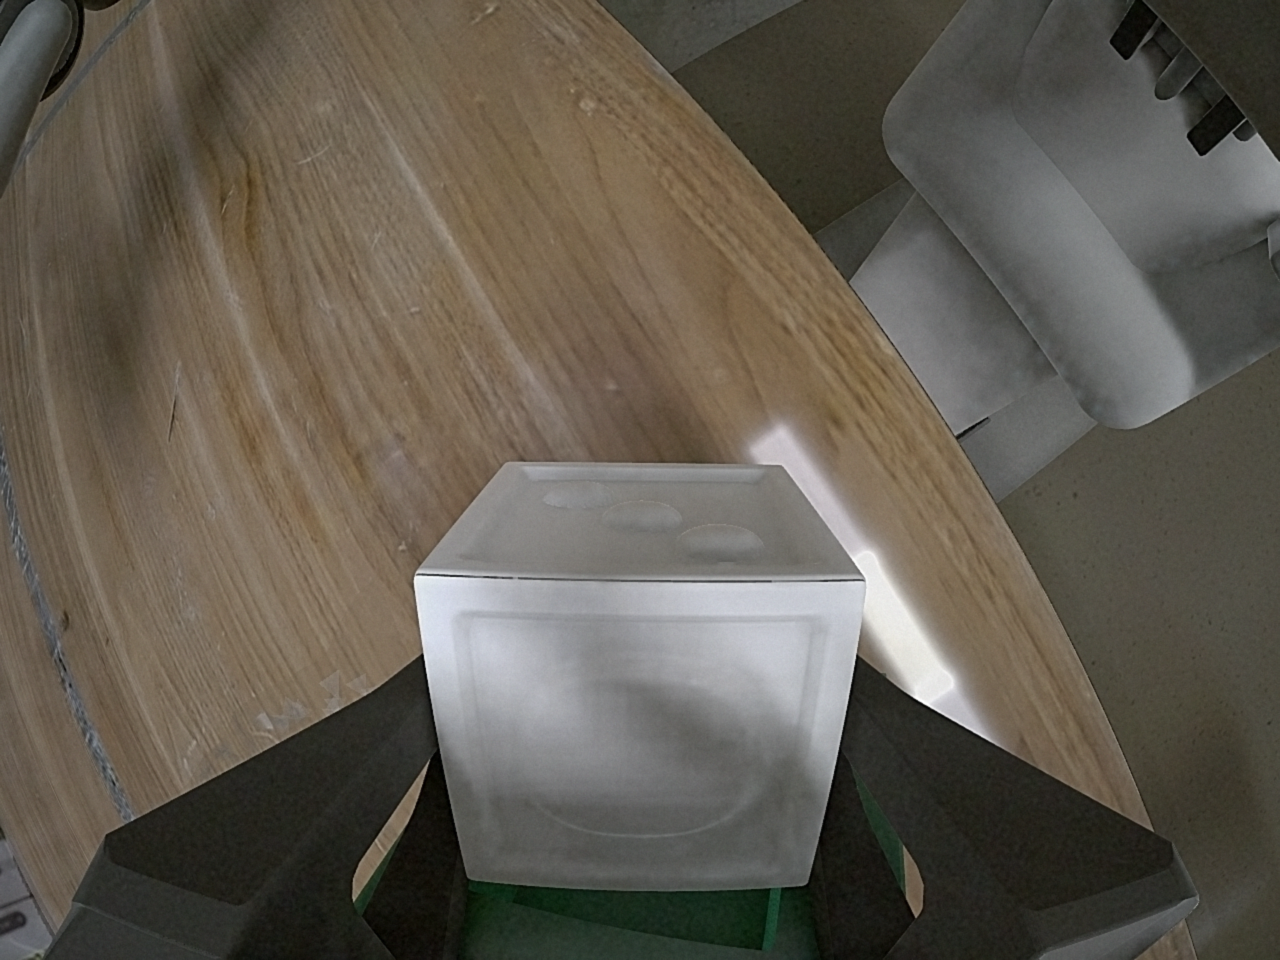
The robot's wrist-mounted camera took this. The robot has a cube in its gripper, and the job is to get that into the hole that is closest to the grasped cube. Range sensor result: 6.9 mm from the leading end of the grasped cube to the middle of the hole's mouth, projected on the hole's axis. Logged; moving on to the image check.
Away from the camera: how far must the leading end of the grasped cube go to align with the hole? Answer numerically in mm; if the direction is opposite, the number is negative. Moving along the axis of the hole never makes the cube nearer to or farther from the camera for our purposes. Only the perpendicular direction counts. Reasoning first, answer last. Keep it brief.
Leading end at (639, 782), hole at (642, 806)
Gap along the axis ≈ 6.9 mm
Pushed straight in, it lands at (639, 807)
Its miss has a component of 0.0 px nearer to the camera
Scale that way ≈ 3.84 px/mm
Offset = 0.0 / 3.84 = 0.0 mm
Answer: 0.0
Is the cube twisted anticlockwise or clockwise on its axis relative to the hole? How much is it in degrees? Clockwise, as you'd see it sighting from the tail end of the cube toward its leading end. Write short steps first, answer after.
Across its leading end, its midline runs from (496, 776) to (783, 780)
Matched to the hole, that would run from (505, 757) to (784, 801)
So it's rolled about 13° anticlockwise
Answer: 13° anticlockwise
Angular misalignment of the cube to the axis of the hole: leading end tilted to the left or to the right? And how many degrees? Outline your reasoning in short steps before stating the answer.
Leading end at (639, 782)
50 mm back along its center line: (642, 527)
If it were straight, that would be at (637, 538)
The difference has a component of 4.8 px to the right
At about 6.85 px/mm, that's 4.8 / 6.85 = 0.7 mm
Its tail end leans asin(0.7 / 50) = 1° that way, so its leading end points to the left
Answer: 1° left
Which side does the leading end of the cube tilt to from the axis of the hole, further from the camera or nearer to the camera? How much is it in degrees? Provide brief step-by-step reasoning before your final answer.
Leading end at (639, 782)
50 mm back along its center line: (642, 527)
If it were straight, that would be at (637, 538)
The difference has a component of 12.2 px further from the camera
At about 2.9 px/mm, that's 12.2 / 2.9 = 4.2 mm
Its tail end leans asin(4.2 / 50) = 5° that way, so its leading end points nearer to the camera
Answer: 5° nearer
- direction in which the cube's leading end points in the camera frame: [-0.01, 0.96, 0.27]
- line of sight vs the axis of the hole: 41°
